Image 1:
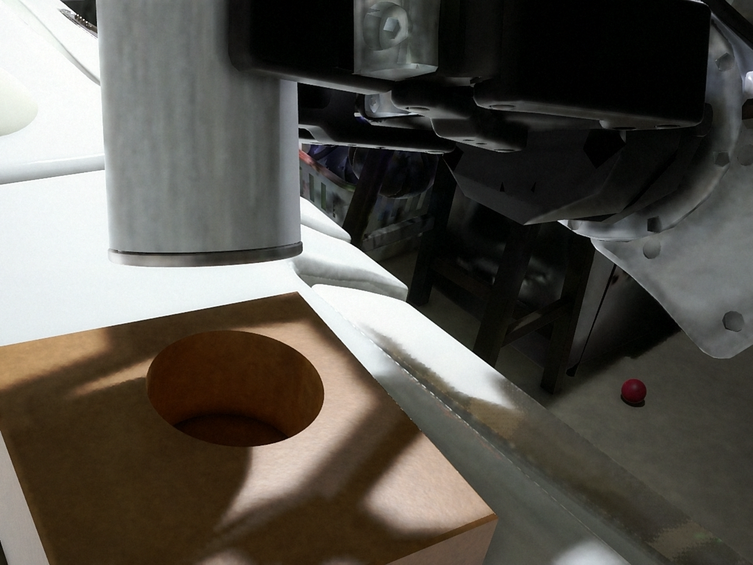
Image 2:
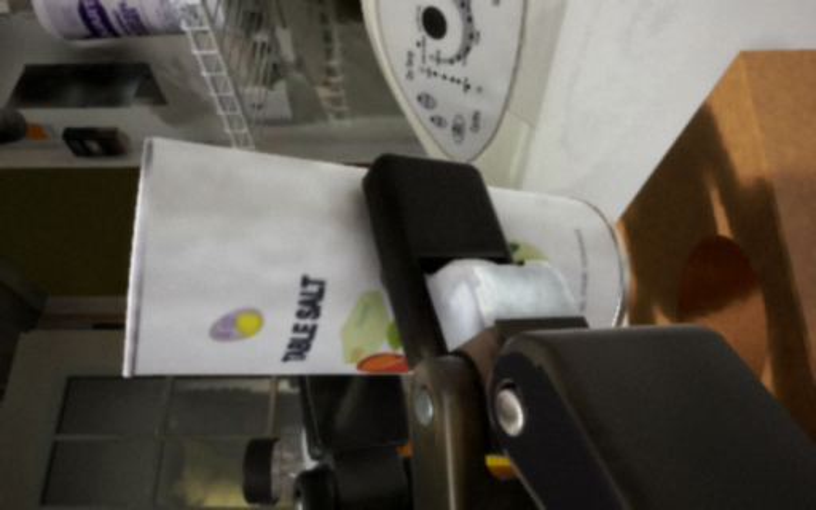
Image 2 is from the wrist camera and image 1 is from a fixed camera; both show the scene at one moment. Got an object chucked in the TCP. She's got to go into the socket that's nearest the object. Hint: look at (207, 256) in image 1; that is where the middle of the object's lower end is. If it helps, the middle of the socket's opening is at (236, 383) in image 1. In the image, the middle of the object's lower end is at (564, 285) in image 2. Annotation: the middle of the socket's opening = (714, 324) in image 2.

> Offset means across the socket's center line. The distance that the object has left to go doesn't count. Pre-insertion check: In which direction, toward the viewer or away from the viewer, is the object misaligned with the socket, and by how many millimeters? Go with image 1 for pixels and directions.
Toward the viewer, 1 mm
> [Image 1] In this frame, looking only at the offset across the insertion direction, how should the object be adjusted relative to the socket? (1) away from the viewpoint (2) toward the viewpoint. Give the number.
1
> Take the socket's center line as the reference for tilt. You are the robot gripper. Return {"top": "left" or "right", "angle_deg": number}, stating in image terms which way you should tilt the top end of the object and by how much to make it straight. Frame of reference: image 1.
{"top": "right", "angle_deg": 8}
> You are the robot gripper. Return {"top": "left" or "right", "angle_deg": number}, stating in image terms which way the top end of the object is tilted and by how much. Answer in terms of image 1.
{"top": "left", "angle_deg": 8}
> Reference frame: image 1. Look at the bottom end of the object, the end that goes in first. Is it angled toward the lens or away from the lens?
toward
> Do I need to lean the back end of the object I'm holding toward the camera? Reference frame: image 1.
Yes.
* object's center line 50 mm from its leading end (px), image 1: (195, 14)
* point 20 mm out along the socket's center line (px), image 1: (244, 314)
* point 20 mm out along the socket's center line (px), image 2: (628, 325)
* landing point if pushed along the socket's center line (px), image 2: (715, 284)
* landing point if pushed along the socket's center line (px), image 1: (196, 382)
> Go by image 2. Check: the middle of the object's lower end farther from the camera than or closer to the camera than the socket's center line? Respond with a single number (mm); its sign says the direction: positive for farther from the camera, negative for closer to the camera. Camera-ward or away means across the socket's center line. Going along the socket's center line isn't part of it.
-1
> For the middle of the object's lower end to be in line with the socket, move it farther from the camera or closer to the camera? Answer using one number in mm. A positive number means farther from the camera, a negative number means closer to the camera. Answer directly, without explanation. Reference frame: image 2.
1
